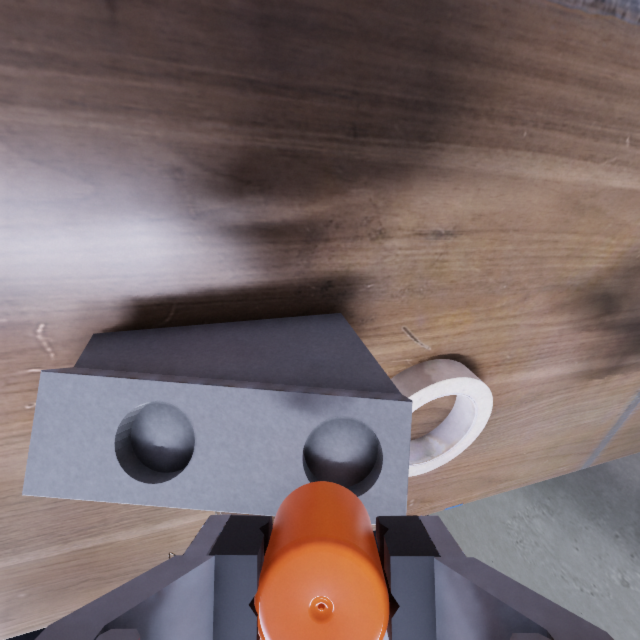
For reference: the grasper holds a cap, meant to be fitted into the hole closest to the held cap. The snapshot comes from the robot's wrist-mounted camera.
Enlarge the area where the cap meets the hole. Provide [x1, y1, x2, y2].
[230, 360, 510, 640]
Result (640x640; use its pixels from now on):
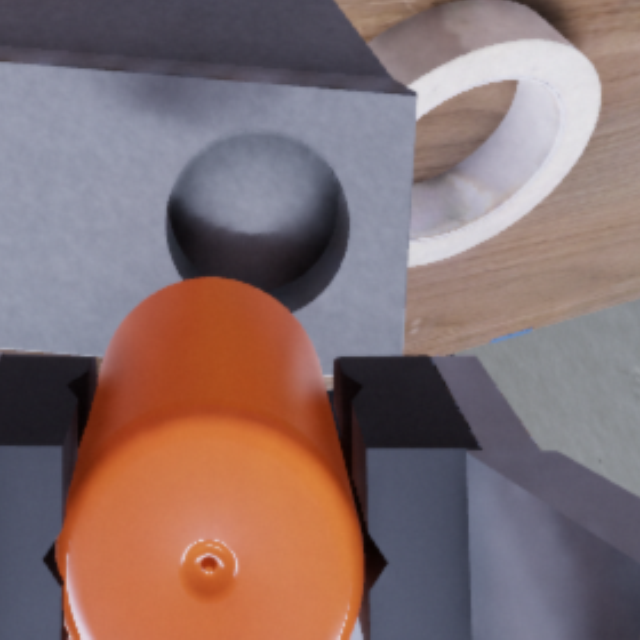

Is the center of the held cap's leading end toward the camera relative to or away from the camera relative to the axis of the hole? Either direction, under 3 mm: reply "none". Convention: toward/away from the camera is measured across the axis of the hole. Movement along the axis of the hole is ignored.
Away

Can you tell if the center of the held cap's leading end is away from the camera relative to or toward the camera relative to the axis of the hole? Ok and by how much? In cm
Away, 0.63 cm

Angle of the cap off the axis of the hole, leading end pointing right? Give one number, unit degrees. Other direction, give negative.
1

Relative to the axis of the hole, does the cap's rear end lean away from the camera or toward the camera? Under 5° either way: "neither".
neither

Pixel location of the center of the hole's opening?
(257, 223)

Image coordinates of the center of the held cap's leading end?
(210, 393)

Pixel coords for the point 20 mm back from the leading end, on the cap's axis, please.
(209, 531)

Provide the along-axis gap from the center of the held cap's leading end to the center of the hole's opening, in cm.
3.45 cm

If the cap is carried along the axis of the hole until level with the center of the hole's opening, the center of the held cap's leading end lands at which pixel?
(208, 268)
